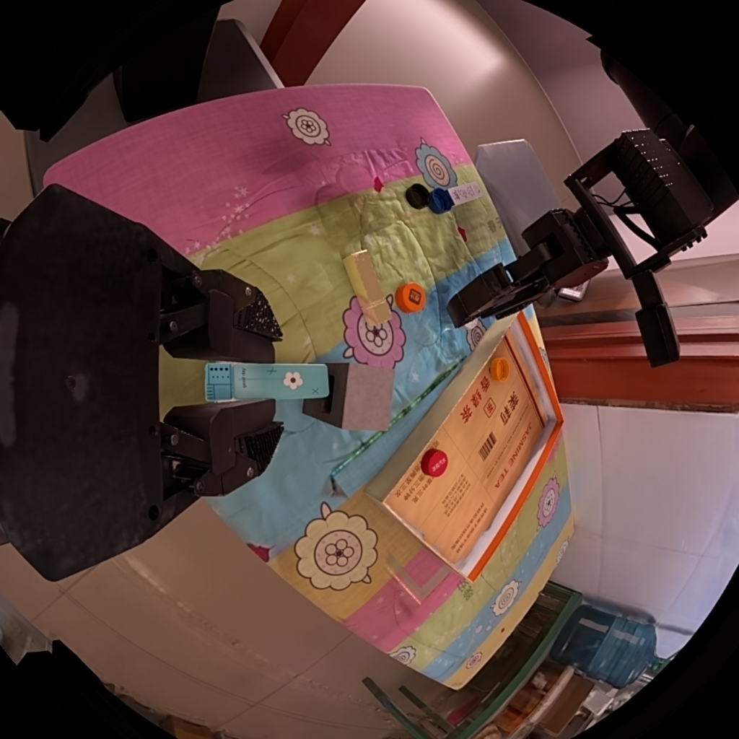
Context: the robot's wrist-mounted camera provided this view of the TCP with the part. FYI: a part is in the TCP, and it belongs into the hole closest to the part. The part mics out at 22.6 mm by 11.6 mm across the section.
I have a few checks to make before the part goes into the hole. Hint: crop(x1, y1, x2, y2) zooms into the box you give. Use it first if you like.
crop(190, 300, 340, 450)
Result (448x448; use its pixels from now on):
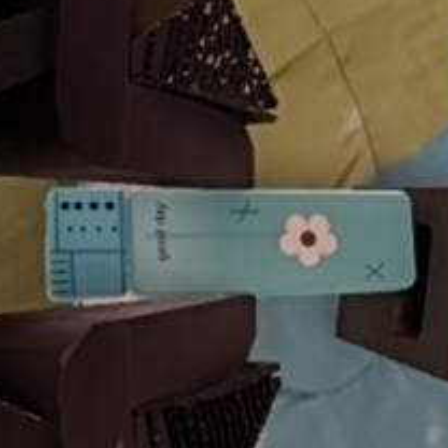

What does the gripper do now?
Tilt the part's back end 7.3° up in the image, pivoting on its leading end. Turn it 10.4° clockwise, as seen from its back end. Move the part 9.4 mm down in the image and 2.6 mm away from the camera. Then push it straight in.

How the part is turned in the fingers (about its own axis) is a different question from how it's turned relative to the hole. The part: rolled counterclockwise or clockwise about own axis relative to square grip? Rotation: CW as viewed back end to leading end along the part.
Counterclockwise

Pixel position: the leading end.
[407, 240]

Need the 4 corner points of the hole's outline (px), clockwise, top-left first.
[404, 222], [433, 224], [420, 344], [391, 334]

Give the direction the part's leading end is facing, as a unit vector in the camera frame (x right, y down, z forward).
[0.85, 0.00, 0.53]

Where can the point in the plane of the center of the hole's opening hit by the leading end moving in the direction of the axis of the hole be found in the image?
[420, 242]

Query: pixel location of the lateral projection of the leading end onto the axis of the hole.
[398, 280]
